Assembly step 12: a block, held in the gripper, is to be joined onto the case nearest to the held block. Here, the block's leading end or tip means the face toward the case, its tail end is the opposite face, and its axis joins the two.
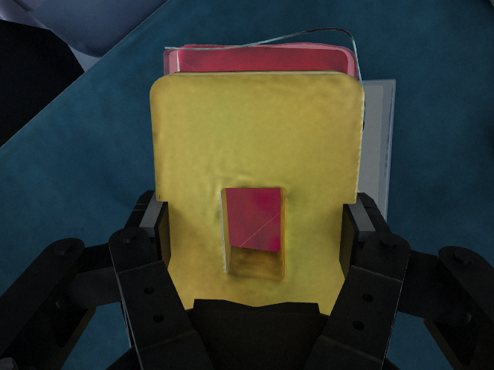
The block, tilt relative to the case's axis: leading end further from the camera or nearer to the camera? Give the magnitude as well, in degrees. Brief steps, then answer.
Leading end at (253, 206)
20 mm back along its center line: (253, 227)
If it were straight, that would be at (248, 223)
The difference has a component of 2.9 px further from the camera
At about 2.49 px/mm, that's 2.9 / 2.49 = 1.2 mm
Its tail end leans asin(1.2 / 20) = 3° that way, so its leading end points nearer to the camera
Final answer: 3° nearer
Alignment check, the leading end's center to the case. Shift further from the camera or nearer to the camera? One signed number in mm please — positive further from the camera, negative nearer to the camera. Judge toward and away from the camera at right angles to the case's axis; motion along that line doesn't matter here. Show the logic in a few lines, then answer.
Leading end at (253, 206), case at (255, 187)
Gap along the axis ≈ 10.6 mm
Pushed straight on, it lands at (255, 199)
Its miss has a component of 11.1 px further from the camera
Scale that way ≈ 2.12 px/mm
Offset = 11.1 / 2.12 = 5.2 mm
Final answer: -5.2
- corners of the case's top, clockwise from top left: (161, 45), (361, 39), (345, 324), (171, 307)
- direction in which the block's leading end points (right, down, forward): [0.08, -0.27, 0.96]
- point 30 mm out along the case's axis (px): (248, 209)
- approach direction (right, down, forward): [0.18, -0.19, 0.97]
